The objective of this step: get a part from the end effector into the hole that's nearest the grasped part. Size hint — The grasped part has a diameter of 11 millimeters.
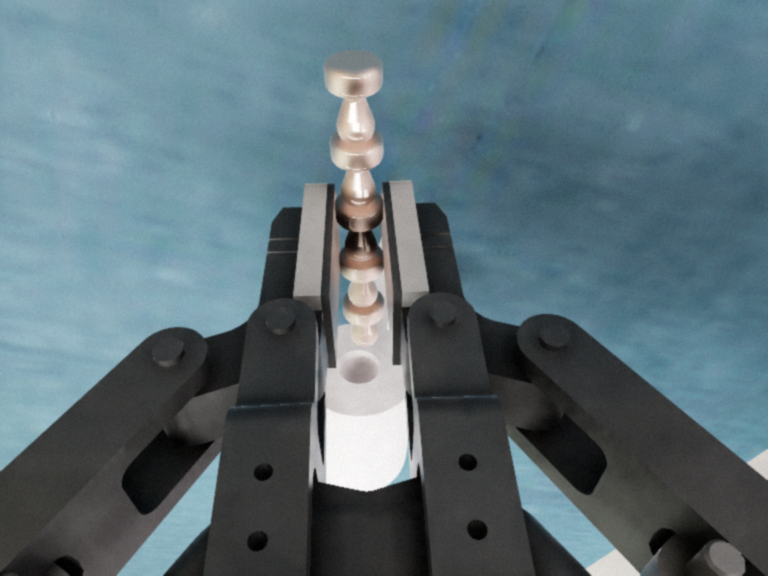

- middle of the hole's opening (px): [358, 366]
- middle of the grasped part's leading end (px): [364, 339]
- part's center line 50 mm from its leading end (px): [358, 193]
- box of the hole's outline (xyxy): [337, 350, 379, 383]
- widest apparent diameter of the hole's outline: 42 px
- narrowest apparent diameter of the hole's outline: 33 px
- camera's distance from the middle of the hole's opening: 17.5 cm
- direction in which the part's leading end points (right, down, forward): [0.00, 0.70, 0.71]
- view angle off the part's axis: 40 degrees
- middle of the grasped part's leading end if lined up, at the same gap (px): [359, 344]
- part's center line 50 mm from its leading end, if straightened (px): [371, 191]
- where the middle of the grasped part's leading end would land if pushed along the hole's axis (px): [363, 361]
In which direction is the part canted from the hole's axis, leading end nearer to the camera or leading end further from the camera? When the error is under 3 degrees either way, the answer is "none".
none
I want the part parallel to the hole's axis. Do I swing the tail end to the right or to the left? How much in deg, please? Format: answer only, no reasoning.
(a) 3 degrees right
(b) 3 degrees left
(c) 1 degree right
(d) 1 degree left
a
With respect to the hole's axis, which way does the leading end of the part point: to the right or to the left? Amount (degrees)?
right, 3 degrees
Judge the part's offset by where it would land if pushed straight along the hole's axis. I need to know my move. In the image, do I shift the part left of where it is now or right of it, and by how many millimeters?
Left of it, 1.4 mm
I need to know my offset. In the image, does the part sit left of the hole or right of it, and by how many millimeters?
Right of it, 1.4 mm
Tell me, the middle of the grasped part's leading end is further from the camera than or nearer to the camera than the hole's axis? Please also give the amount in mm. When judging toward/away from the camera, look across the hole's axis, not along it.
further, 2.0 mm
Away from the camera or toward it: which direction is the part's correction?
Toward the camera.
